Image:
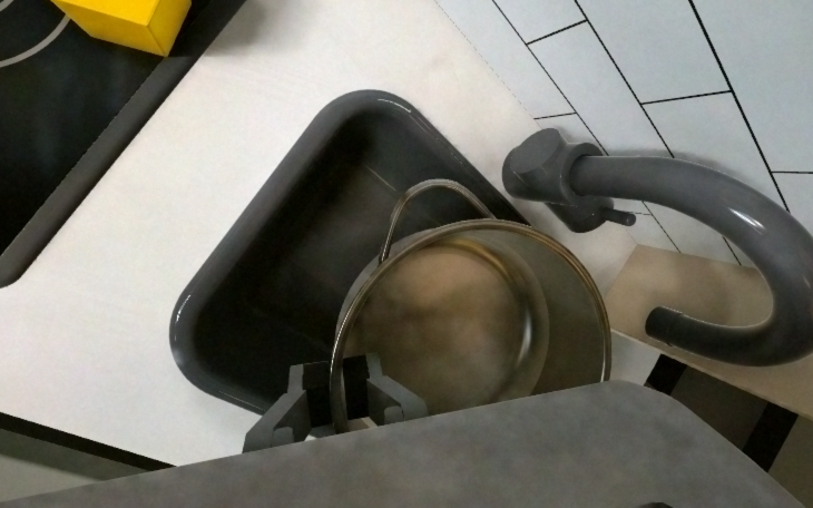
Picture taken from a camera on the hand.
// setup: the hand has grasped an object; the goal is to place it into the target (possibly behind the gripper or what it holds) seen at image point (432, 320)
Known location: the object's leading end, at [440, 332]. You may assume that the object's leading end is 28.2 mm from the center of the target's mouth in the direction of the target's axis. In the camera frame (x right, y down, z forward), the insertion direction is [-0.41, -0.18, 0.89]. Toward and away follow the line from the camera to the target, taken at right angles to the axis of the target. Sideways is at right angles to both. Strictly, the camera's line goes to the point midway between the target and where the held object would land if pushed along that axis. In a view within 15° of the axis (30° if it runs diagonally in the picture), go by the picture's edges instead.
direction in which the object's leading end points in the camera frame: [-0.25, -0.07, 0.97]
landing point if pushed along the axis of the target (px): [418, 313]
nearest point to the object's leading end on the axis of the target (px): [456, 338]
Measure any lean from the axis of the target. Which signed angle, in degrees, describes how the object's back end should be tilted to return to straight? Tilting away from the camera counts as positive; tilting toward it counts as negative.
+12°
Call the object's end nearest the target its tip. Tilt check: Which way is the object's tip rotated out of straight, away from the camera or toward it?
The tip is rotated 12° away from the camera.
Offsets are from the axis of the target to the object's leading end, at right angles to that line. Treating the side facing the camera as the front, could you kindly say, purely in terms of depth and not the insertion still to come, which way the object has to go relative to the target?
Toward the back
